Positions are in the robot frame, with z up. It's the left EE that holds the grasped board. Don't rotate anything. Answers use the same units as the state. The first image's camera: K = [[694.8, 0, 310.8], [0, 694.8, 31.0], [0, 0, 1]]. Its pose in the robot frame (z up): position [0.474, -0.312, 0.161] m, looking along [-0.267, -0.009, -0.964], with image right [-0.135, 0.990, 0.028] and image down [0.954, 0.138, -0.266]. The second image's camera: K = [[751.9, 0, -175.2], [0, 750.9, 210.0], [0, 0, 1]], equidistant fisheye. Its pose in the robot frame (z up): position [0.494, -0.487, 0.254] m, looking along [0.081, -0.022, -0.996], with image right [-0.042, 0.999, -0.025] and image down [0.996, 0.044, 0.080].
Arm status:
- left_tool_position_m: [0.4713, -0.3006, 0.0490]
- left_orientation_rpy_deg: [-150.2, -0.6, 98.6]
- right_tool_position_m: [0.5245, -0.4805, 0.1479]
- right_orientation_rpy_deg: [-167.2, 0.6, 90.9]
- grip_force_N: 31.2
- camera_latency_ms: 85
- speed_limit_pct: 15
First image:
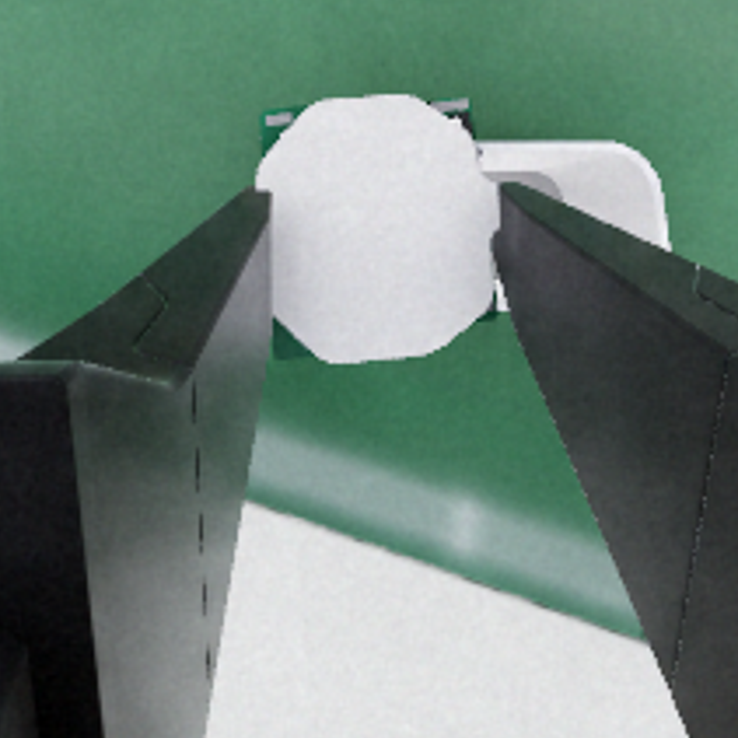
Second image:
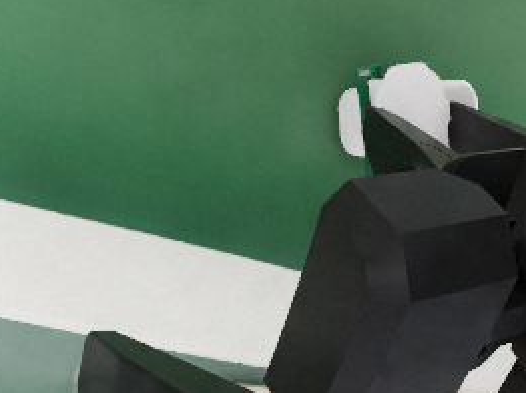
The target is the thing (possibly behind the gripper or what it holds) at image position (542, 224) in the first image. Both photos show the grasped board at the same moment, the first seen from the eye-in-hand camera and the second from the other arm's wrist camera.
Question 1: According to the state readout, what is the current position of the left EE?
[0.4713, -0.3006, 0.0490]
